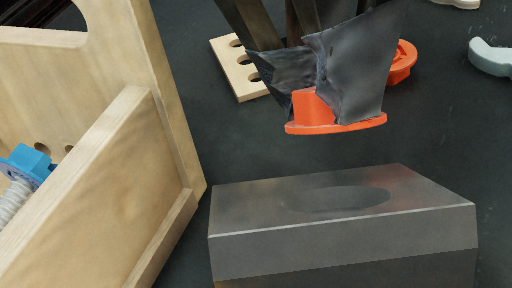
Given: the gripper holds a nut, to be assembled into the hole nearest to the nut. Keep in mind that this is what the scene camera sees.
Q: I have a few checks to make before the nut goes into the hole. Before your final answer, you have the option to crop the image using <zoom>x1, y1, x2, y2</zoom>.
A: <zoom>240, 40, 440, 240</zoom>
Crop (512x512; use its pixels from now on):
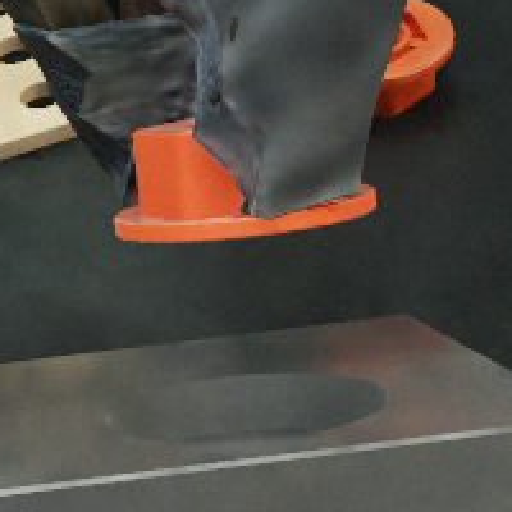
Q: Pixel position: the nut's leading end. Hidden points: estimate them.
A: (244, 222)
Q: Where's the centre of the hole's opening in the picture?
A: (245, 405)
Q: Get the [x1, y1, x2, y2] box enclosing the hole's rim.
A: [107, 373, 389, 443]
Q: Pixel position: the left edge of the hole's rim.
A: (106, 416)
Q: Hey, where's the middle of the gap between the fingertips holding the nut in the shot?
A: (213, 211)
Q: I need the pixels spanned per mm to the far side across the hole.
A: 1.8
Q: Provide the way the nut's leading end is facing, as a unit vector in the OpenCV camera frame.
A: [0.13, 0.98, 0.14]
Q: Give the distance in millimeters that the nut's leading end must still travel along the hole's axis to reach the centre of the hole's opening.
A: 24 mm
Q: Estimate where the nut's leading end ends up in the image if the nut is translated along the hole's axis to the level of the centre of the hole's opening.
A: (262, 402)
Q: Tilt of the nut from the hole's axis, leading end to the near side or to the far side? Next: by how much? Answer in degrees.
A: 1° to the far side
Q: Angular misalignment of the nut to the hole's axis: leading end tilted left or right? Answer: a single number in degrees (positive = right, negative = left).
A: 1
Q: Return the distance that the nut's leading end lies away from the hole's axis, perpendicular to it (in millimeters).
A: 2
